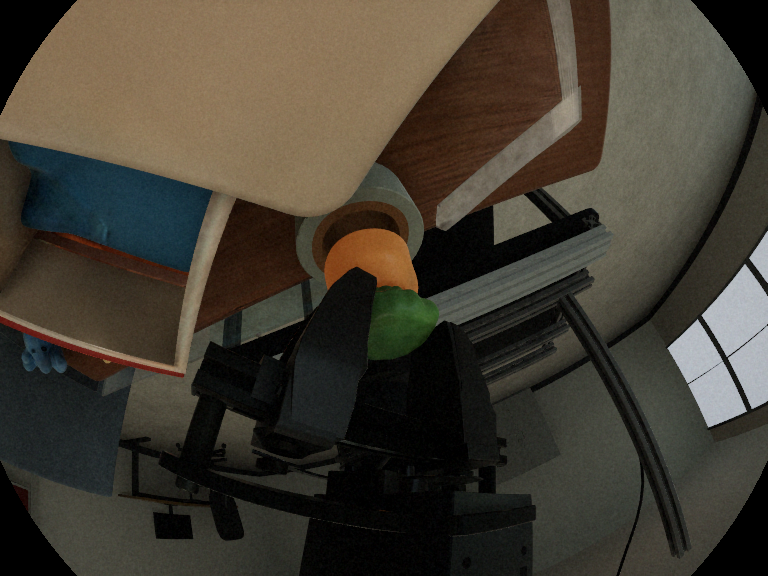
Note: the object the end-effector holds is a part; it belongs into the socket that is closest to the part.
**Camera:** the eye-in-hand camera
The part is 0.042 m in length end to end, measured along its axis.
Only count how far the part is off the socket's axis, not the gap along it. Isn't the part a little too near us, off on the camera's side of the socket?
Yes
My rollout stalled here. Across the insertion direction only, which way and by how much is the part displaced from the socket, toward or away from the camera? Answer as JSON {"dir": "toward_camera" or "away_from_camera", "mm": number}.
{"dir": "toward_camera", "mm": 7.9}
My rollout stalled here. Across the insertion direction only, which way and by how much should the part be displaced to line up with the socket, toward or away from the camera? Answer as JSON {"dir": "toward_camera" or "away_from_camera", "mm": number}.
{"dir": "away_from_camera", "mm": 7.9}
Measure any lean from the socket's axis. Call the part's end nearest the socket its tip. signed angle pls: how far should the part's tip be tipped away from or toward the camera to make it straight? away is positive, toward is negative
-9°
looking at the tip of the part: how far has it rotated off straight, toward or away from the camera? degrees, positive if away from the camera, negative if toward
+9°
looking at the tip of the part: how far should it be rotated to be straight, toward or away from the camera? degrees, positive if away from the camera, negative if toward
-9°
